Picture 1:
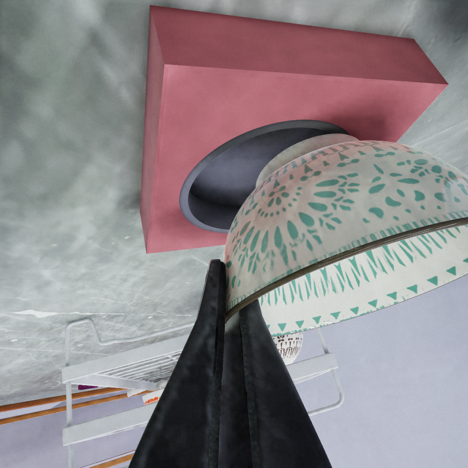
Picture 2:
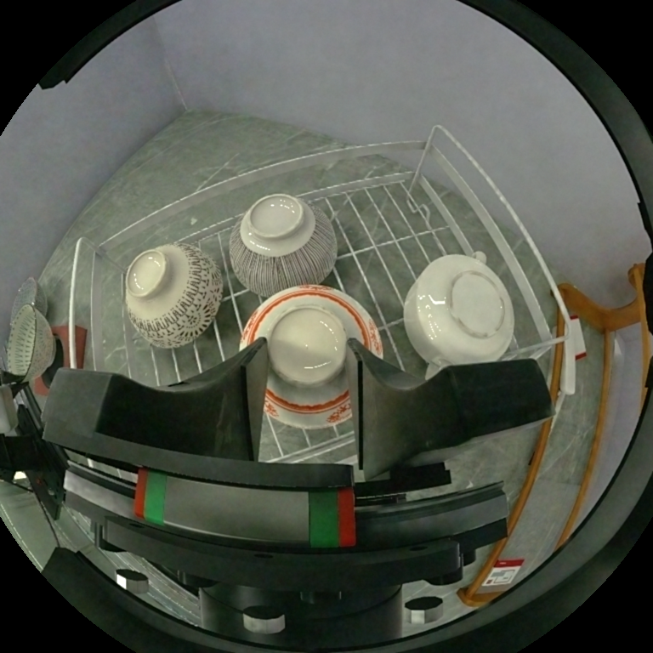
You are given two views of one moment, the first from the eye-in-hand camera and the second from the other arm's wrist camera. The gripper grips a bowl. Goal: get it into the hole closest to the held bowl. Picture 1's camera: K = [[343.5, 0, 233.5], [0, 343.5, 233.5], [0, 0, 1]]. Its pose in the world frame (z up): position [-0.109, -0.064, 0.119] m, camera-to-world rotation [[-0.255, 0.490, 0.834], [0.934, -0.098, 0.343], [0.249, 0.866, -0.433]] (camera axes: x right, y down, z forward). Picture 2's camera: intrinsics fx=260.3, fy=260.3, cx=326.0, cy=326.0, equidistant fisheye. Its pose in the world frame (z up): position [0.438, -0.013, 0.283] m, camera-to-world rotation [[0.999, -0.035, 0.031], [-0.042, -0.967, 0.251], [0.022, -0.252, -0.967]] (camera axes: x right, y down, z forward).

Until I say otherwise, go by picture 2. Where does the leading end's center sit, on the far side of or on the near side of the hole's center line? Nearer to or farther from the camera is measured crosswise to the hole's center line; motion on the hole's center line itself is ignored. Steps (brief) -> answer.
Picture 2: leading end at (48, 350), hole at (51, 361)
Picture 1: leading end at (308, 172), hole at (268, 188)
Let g be the gap along the axis, d the offset away from picture 2's camera, and s the offset downward in picture 2
s ≈ -15.3 mm
In picture 2 it looks 8.0 mm out along the axis: 0.86 g + 0.52 d + 0.01 s = 8.0
In picture 1 it looks -0.2 mm out along the axis: 0.86 g - 0.42 d - 0.3 s = -0.2
Solving: g = 1.2 mm, d = 13.8 mm
=> far side
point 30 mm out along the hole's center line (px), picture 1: (287, 241)
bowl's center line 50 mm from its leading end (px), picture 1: (349, 267)
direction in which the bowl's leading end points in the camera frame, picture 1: [-0.24, -0.87, 0.43]
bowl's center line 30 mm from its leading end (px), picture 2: (35, 346)
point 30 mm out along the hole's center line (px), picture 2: (37, 357)
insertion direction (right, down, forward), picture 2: [-0.02, 0.25, 0.97]
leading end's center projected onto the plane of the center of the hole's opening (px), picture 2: (49, 350)
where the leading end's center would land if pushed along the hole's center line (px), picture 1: (307, 171)
